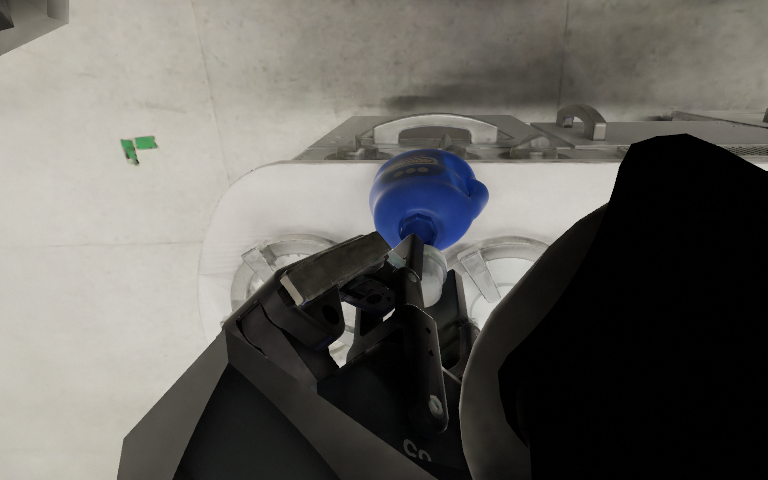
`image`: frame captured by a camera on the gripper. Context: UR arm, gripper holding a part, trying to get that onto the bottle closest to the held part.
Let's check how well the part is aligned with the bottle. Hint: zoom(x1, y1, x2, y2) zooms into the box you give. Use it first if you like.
zoom(350, 170, 490, 310)
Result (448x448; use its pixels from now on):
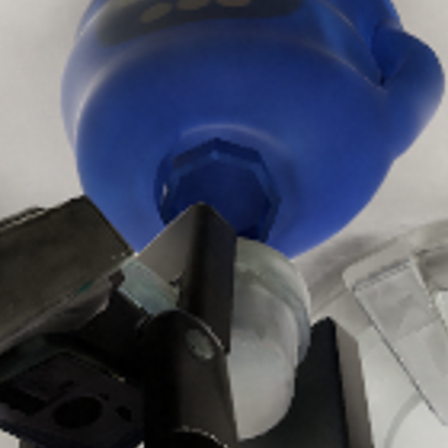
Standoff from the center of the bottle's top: 11 mm
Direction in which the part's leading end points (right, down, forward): [0.10, -0.50, 0.86]
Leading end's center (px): [231, 301]
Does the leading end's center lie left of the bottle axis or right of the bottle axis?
Right
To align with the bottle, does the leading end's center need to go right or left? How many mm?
2 mm left
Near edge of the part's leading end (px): [231, 234]
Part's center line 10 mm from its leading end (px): [230, 337]
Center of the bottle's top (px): [219, 208]
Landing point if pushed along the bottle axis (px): [231, 274]
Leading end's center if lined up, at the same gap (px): [219, 233]
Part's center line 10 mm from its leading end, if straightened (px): [231, 330]
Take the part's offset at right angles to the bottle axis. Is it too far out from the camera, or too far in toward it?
Too far out from the camera, 12 mm.
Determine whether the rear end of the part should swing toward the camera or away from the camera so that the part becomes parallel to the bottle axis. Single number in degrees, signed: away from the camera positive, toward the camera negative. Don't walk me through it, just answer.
-7
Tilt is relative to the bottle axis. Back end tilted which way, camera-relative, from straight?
Away from the camera.
